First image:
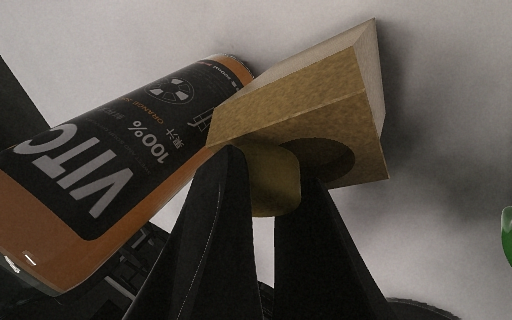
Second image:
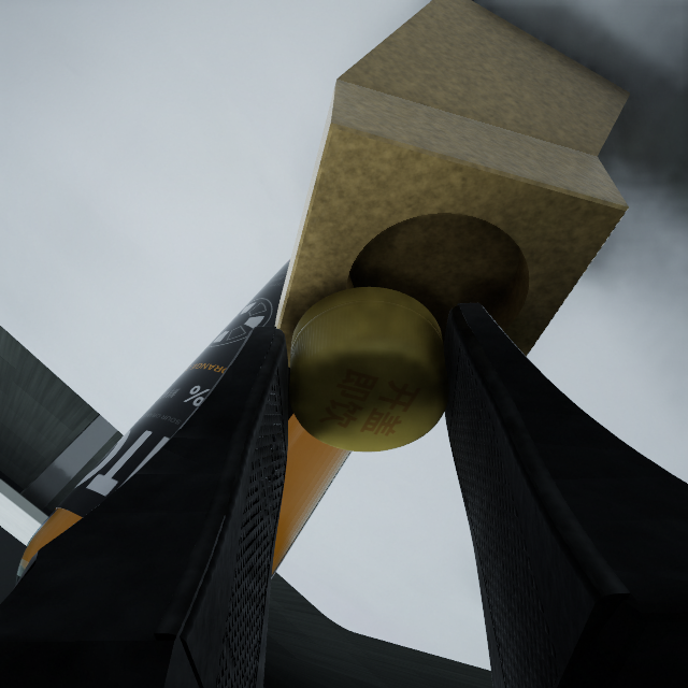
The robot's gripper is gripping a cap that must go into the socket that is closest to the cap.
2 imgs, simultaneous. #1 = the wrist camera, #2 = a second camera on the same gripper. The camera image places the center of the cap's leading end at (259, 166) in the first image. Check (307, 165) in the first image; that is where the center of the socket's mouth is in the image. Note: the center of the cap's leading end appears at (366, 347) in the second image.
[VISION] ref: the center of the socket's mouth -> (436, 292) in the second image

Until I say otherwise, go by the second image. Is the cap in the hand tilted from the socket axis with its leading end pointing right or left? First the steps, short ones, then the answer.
Leading end at (366, 347)
10 mm back along its center line: (368, 381)
If it were straight, that would be at (366, 381)
The difference has a component of 2.2 px right
At about 5.1 px/mm, that's 2.2 / 5.1 = 0.4 mm
Its back end leans asin(0.4 / 10) = 2° that way, so its leading end points left
Answer: Left

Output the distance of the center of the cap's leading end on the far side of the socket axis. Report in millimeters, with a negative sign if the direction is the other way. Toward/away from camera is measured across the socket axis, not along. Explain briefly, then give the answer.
The second image: leading end at (366, 347), socket at (436, 292)
The first image: leading end at (259, 166), socket at (307, 165)
Let g be the gap along the axis, d the offset away from the second image's camera, and s the offset to the right in the second image
s ≈ -14.4 mm
In the second image it looks 9.2 mm out along the axis: 0.62 g + 0.78 d + 0.08 s = 9.2
In the first image it looks -18.9 mm across the axis (right is positive): -0.76 d + 0.65 s = -18.9
Solving: g = 0.9 mm, d = 12.6 mm
Answer: +12.6

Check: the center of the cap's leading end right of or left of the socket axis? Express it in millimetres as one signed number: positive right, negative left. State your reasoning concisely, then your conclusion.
Leading end at (366, 347), socket at (436, 292)
Gap along the axis ≈ 1.0 mm
Pushed straight in, it lands at (366, 343)
Its miss has a component of 72.0 px left
Scale that way ≈ 4.99 px/mm
Offset = 72.0 / 4.99 = 14.4 mm
Answer: -14.4

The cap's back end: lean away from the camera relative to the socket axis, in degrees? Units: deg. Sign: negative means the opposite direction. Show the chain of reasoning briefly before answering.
Leading end at (366, 347)
10 mm back along its center line: (368, 381)
If it were straight, that would be at (366, 381)
The difference has a component of 0.8 px towards the camera
At about 3.53 px/mm, that's 0.8 / 3.53 = 0.2 mm
Its back end leans asin(0.2 / 10) = 1° that way, so its leading end points away from the camera
Answer: -1
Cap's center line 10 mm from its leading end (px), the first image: (259, 189)
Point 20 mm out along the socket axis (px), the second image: (445, 366)
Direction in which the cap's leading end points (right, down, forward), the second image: [0.00, -0.66, 0.75]
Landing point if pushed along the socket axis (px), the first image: (259, 164)
